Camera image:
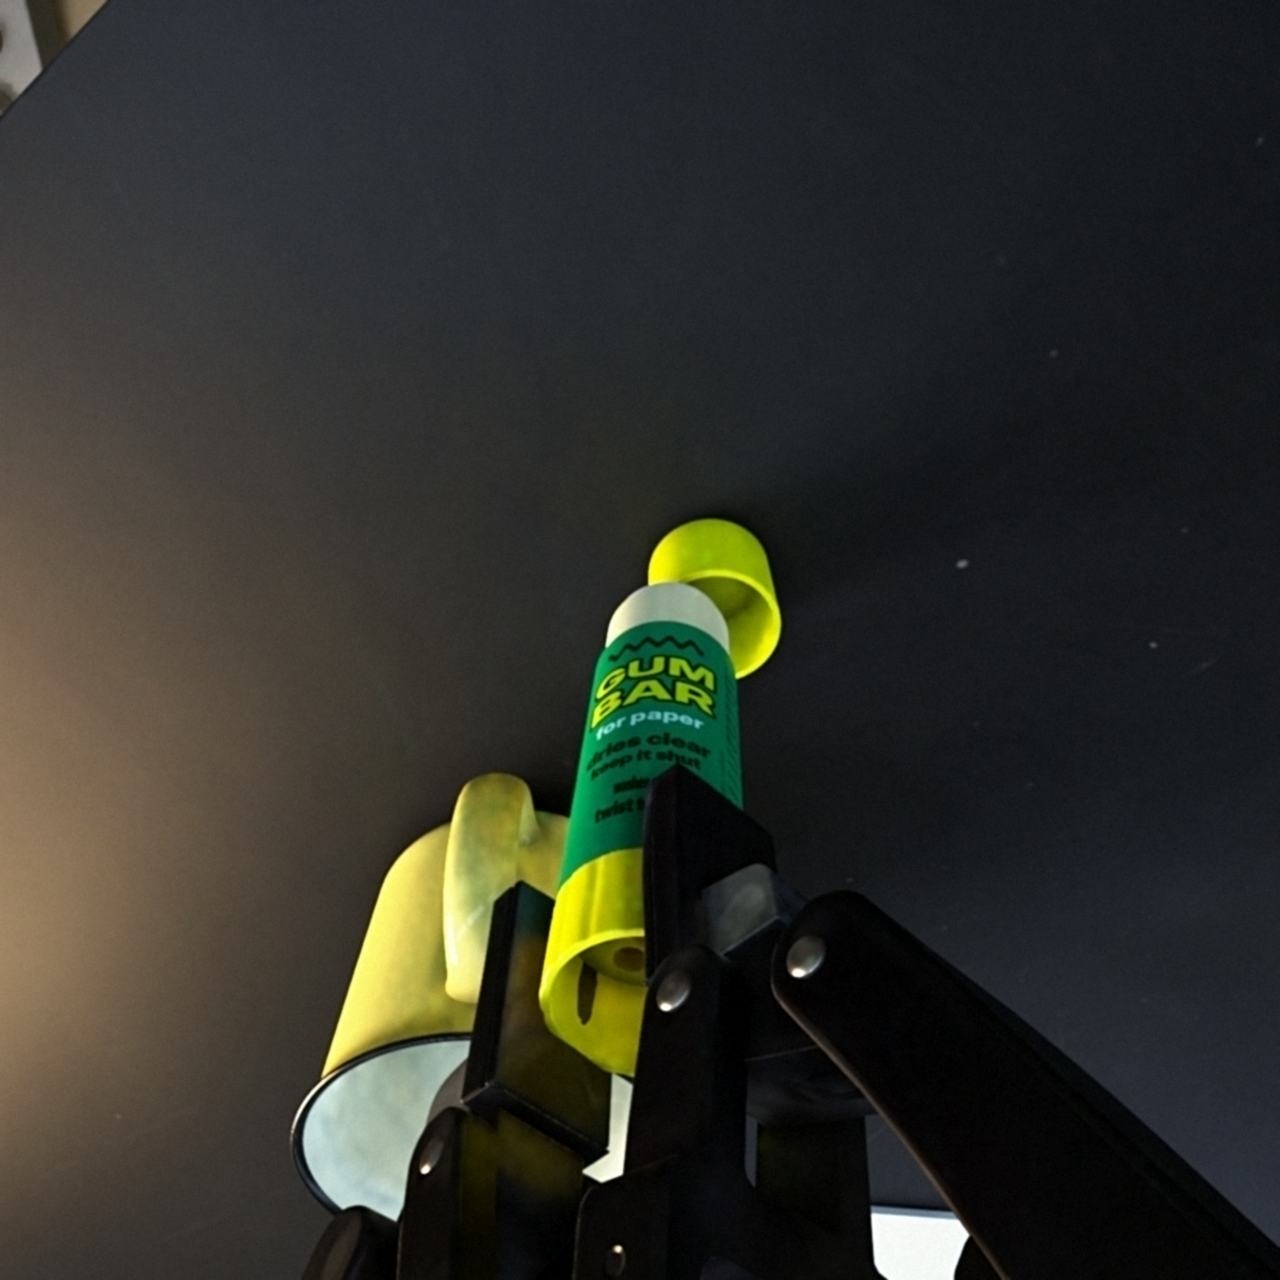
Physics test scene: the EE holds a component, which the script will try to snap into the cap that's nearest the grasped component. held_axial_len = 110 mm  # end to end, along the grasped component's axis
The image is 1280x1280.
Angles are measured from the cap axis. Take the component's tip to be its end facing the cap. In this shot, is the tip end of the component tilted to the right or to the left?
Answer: It's tilted to the right.
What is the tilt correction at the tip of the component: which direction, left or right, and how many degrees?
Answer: Left, 3°
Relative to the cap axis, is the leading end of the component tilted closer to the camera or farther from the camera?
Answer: farther
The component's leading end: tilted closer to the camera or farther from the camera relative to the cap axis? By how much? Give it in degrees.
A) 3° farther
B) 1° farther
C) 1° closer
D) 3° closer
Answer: A
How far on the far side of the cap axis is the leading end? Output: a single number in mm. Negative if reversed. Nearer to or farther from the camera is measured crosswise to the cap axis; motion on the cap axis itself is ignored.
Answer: -3
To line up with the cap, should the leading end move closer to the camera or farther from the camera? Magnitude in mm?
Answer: 3 mm farther
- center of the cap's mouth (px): (714, 628)
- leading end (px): (668, 629)
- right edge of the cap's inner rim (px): (774, 624)
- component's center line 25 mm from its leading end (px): (665, 686)
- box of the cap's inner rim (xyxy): [655, 575, 774, 677]
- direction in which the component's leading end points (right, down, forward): [0.05, -0.49, 0.87]
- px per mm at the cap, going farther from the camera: 3.7
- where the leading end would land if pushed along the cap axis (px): (668, 621)
